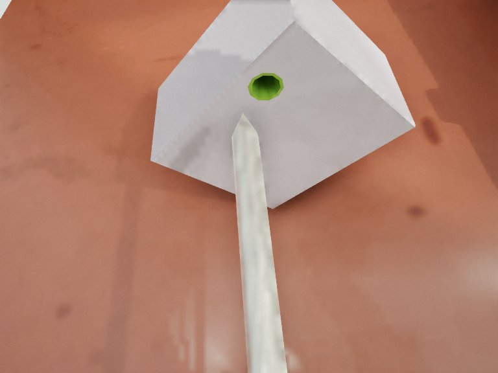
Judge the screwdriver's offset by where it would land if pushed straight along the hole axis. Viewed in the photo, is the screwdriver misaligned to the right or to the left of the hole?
Left
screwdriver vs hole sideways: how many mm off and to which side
5 mm, left
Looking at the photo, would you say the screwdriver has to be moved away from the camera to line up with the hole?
Yes
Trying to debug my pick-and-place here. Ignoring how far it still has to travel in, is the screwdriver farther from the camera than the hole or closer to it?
Closer
